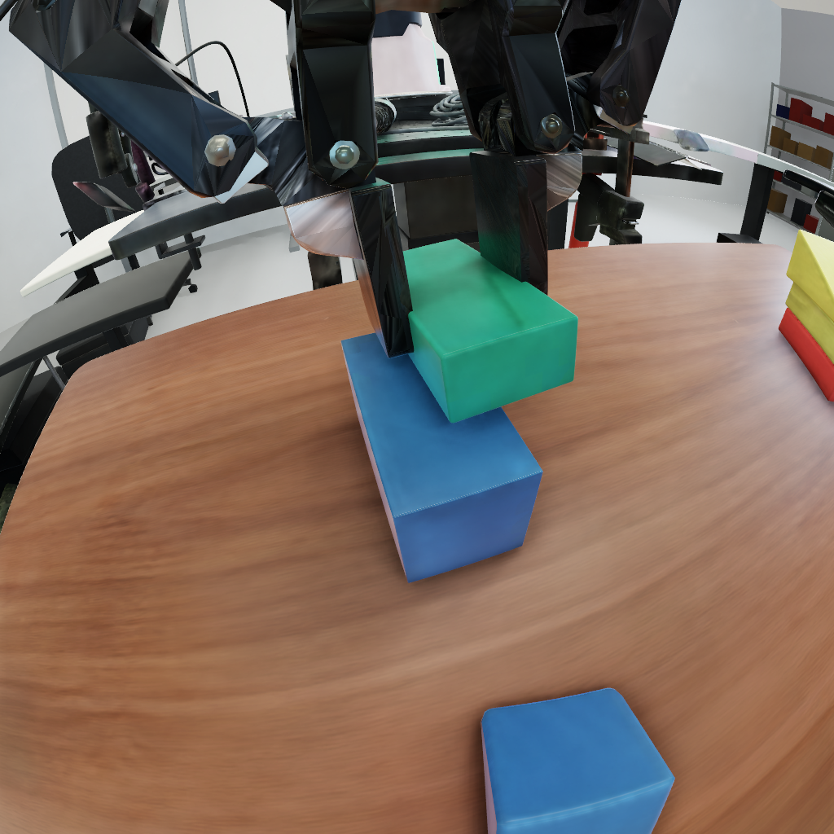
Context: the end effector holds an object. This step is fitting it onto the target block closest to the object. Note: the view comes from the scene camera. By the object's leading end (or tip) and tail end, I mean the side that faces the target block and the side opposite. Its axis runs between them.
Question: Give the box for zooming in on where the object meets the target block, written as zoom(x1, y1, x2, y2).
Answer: zoom(280, 190, 680, 590)
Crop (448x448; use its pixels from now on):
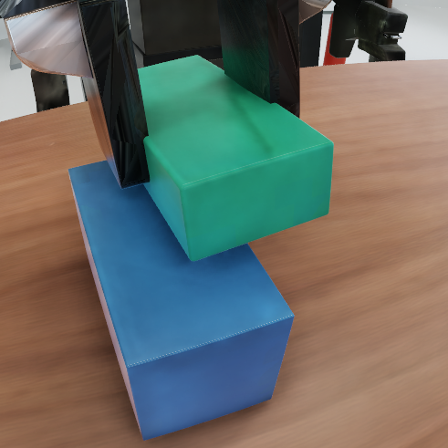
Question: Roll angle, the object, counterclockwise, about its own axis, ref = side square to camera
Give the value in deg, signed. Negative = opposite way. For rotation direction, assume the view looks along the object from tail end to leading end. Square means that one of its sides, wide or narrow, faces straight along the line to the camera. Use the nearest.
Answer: 19
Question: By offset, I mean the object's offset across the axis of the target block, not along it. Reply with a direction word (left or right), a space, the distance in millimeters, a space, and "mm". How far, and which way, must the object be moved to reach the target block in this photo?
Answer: left 9 mm
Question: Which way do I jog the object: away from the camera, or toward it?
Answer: toward
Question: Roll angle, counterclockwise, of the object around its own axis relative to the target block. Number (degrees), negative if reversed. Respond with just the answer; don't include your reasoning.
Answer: 1
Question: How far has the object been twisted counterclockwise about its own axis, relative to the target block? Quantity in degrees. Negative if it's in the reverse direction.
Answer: 1
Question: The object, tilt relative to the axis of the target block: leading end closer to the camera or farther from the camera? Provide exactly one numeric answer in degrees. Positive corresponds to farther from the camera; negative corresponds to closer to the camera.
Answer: -3
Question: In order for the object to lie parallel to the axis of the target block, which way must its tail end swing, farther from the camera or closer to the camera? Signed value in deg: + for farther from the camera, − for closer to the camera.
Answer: -3
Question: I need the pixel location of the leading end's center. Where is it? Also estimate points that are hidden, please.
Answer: [199, 162]
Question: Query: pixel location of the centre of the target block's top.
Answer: [159, 226]
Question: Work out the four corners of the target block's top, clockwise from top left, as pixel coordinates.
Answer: [66, 168], [179, 142], [298, 315], [124, 369]
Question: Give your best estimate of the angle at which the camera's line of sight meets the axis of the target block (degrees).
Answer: 50
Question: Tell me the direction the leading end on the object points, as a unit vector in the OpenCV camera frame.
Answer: [0.16, 0.75, 0.65]
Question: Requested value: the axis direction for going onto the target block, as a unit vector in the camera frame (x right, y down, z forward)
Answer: [0.07, 0.72, 0.69]
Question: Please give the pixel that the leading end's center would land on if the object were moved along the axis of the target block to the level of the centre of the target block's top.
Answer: [199, 178]
